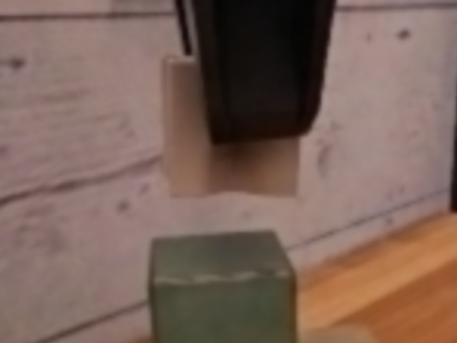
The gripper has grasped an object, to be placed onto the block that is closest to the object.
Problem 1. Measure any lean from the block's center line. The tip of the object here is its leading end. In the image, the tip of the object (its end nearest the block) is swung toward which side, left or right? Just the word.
left

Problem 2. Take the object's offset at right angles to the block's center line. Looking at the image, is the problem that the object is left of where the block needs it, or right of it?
It's right of it.

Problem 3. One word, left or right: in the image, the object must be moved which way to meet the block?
left
